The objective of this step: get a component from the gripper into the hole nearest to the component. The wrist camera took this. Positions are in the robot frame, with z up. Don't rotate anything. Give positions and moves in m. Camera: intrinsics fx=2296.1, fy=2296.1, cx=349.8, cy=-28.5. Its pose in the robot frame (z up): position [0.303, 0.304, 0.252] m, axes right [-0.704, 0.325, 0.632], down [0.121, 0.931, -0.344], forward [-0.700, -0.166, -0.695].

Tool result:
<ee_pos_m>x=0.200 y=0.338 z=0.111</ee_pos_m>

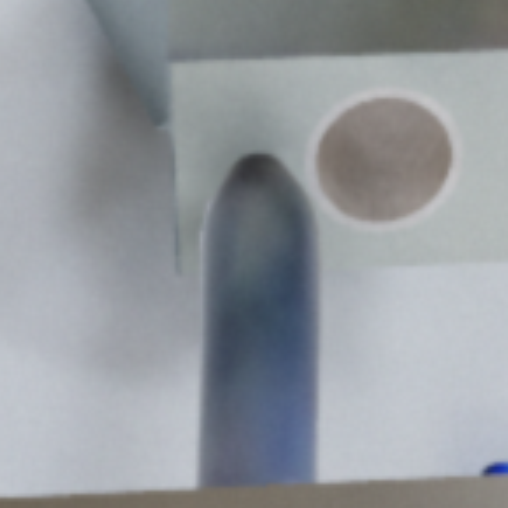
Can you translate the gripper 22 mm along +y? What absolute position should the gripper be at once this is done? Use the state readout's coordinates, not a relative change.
x=0.200 y=0.360 z=0.111
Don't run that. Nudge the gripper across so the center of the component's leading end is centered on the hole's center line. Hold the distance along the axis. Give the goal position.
x=0.189 y=0.343 z=0.119
